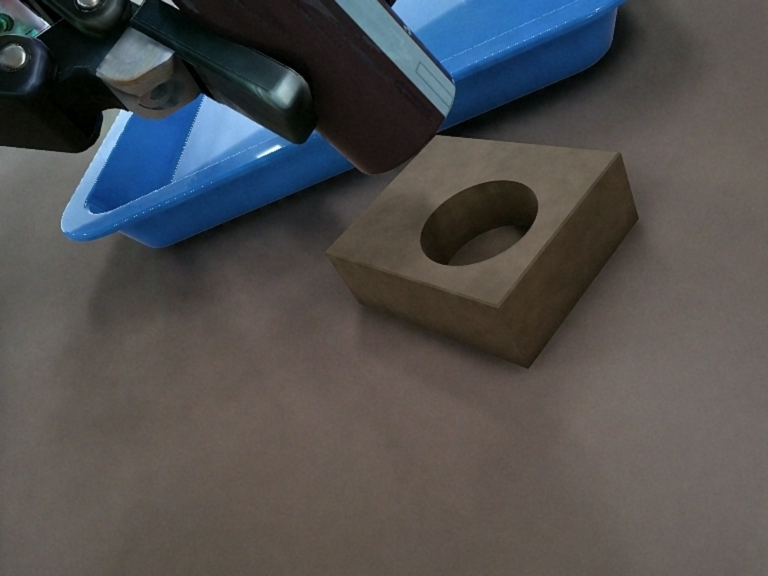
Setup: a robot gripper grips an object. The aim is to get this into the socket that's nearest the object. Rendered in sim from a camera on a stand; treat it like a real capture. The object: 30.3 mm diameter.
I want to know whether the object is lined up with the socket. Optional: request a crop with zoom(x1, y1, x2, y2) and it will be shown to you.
zoom(200, 0, 670, 470)
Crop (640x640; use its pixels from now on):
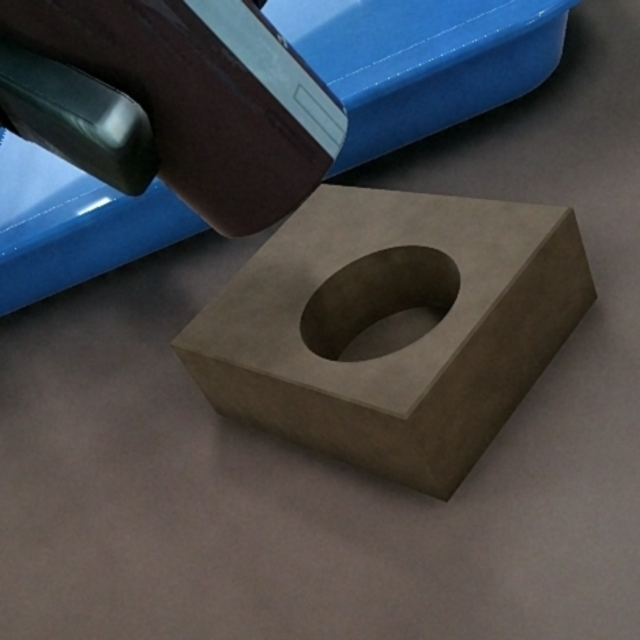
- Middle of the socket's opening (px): [377, 301]
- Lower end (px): [281, 170]
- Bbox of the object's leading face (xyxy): [217, 101, 350, 241]
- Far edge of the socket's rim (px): [356, 259]
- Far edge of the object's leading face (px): [265, 136]
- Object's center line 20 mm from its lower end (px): [200, 90]
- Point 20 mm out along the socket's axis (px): [340, 221]
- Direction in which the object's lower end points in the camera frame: [0.67, 0.52, 0.54]
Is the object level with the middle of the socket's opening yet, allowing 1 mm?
No
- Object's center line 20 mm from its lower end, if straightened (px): [230, 67]
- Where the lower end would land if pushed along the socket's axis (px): [355, 319]
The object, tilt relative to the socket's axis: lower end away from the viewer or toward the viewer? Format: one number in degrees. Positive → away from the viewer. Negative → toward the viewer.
0
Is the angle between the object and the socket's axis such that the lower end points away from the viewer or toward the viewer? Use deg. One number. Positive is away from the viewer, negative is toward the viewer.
0
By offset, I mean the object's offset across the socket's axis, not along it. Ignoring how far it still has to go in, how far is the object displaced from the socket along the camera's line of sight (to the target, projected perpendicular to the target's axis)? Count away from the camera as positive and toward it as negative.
-2.3 mm
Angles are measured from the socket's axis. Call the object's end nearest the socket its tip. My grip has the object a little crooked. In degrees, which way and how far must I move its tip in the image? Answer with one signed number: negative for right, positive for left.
17°
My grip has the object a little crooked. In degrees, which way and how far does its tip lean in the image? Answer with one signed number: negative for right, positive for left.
-17°
